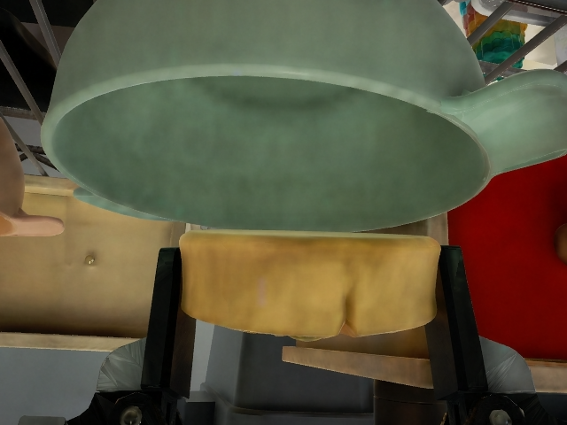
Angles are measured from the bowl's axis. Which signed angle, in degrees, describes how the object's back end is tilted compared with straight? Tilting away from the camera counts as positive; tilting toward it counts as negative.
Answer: +14°
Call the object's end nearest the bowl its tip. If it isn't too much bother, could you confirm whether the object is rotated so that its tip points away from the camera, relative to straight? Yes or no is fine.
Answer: No
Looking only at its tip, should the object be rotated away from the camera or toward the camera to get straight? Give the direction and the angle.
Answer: Away from the camera, 14°
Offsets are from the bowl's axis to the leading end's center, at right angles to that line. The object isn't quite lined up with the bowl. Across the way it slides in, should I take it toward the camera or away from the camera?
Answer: toward
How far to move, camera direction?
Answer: 5.8 mm toward the camera.
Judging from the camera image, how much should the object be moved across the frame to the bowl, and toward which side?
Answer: 12.3 mm toward the left
